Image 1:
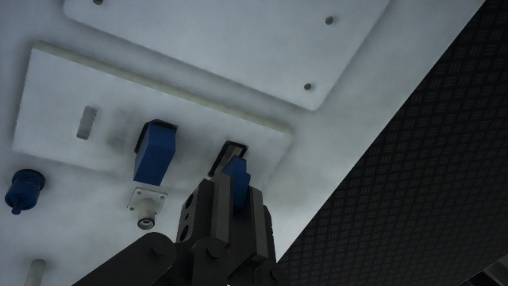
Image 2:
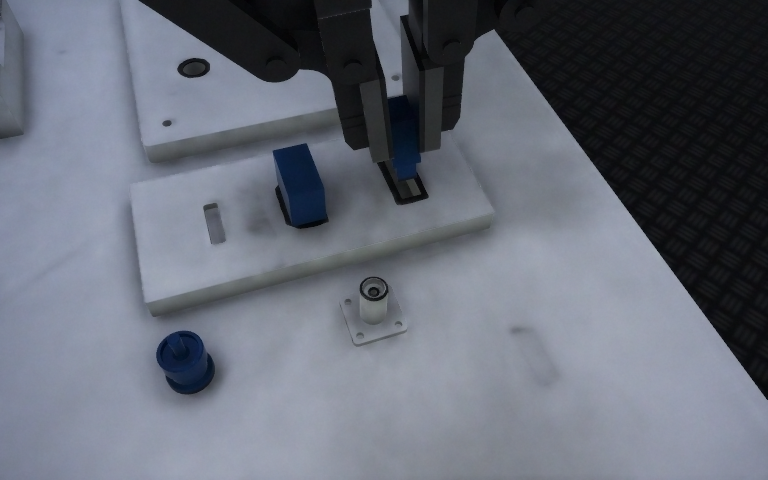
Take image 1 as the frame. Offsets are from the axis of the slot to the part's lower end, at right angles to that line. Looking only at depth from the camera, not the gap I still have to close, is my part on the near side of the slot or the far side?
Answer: It's on the near side.
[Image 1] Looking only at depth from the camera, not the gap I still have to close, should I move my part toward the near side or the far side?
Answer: Toward the far side.
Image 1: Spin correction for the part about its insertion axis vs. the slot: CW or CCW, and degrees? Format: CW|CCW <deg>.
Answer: CCW 6
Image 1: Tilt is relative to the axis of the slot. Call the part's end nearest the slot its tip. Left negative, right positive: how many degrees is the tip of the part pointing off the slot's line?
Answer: 10°
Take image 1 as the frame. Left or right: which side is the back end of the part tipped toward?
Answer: Left
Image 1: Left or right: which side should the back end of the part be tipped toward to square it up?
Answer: Right
